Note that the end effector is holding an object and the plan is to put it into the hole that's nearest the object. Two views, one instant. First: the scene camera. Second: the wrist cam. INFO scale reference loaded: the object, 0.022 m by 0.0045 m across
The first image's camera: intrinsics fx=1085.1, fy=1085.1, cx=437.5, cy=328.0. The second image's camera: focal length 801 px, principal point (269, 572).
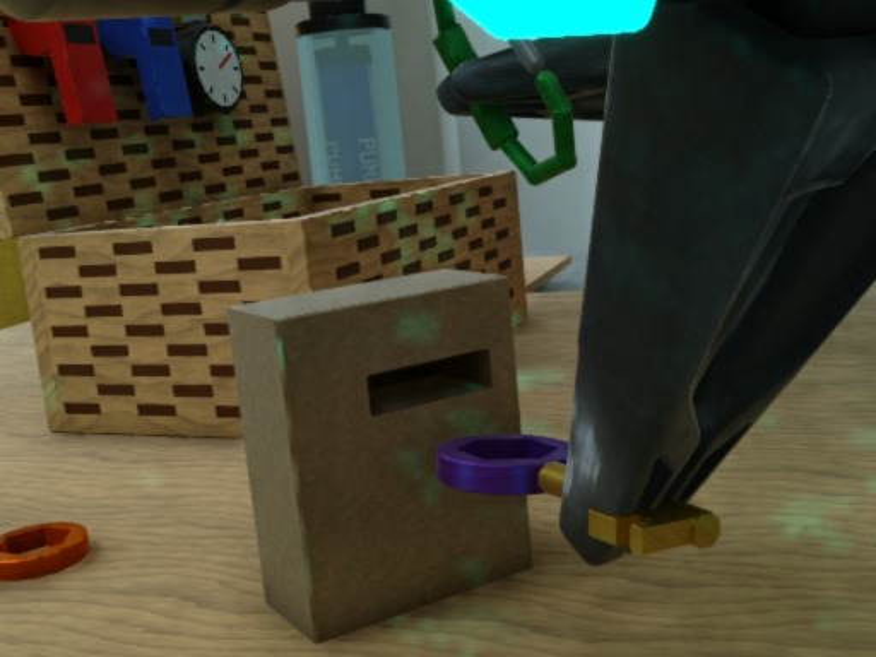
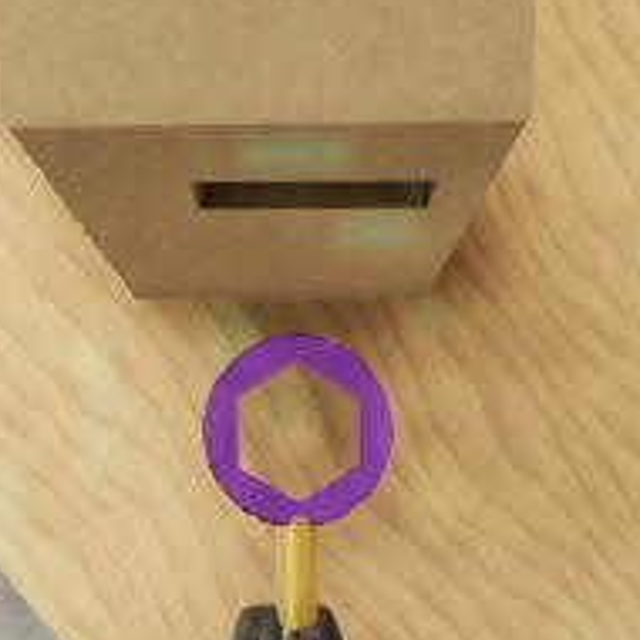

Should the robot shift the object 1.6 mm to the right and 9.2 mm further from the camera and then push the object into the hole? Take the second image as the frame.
Not yet. That move goes the wrong way. Roll the object 7° anticlockwise, as seen from its rear end. Shift the object 1.6 mm to the right and 9.2 mm nearer to the camera. Then guide it straight in.
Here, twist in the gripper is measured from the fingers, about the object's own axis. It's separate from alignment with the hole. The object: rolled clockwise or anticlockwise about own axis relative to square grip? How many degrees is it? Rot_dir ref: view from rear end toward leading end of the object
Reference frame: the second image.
7° clockwise
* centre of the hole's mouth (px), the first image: (431, 381)
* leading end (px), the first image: (468, 449)
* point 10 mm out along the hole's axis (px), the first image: (462, 390)
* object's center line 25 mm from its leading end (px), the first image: (563, 482)
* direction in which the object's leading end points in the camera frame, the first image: [-0.53, -0.09, 0.85]
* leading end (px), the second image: (296, 338)
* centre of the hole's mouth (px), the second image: (312, 195)
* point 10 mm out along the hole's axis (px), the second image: (311, 294)
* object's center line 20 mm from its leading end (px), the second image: (296, 510)
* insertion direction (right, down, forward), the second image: [0.01, -1.00, -0.07]
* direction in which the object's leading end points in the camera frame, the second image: [0.00, -1.00, -0.06]
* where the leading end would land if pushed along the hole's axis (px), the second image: (297, 227)
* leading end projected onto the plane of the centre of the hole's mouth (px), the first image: (429, 434)
